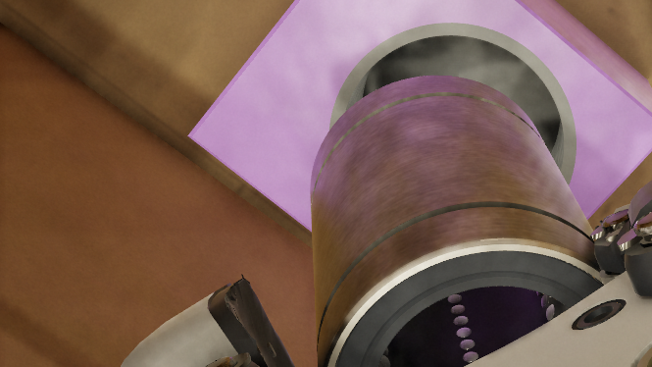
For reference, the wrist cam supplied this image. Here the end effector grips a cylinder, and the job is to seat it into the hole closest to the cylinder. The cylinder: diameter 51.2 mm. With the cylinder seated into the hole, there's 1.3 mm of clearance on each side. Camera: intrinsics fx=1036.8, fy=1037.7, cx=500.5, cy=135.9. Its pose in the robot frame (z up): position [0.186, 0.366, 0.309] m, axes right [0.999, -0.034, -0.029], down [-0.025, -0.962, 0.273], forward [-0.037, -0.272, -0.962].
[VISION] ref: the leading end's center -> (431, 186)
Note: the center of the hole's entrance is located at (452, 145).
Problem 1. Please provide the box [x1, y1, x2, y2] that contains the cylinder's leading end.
[310, 73, 547, 290]

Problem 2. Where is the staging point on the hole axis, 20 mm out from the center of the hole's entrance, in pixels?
(445, 171)

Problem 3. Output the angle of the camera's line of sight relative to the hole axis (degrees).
16.9°

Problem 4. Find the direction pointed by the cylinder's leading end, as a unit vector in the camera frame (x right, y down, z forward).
[-0.19, -0.40, 0.90]

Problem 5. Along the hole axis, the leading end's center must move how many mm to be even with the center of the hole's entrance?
30 mm

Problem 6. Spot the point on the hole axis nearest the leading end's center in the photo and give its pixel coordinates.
(442, 184)

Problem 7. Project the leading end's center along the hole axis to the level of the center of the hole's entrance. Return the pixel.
(443, 147)

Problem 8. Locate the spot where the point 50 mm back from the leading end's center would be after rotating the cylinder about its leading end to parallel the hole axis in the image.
(403, 282)

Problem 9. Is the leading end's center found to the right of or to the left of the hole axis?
Left

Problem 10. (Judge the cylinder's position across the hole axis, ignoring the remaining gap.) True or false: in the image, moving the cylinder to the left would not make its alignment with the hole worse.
False

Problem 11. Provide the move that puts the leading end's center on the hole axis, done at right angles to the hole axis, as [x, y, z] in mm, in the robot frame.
[2.2, 0.4, 0.0]

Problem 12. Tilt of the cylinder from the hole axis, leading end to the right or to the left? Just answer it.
Left

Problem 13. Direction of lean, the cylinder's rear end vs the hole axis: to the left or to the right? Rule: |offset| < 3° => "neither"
Right

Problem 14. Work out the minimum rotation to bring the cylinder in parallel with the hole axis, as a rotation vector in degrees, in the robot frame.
[-8, -12, 0]

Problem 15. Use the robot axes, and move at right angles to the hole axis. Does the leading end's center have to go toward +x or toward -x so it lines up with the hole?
+x

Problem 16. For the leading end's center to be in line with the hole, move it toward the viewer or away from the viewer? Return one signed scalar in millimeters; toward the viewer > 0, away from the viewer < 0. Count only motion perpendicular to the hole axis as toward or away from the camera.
1

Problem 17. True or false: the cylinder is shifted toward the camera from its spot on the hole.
False

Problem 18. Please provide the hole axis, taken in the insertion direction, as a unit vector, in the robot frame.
[0.00, 0.00, -1.00]

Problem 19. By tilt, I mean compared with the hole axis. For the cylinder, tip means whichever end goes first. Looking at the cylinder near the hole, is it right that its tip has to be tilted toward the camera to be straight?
No

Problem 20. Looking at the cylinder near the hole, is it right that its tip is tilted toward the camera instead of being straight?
Yes
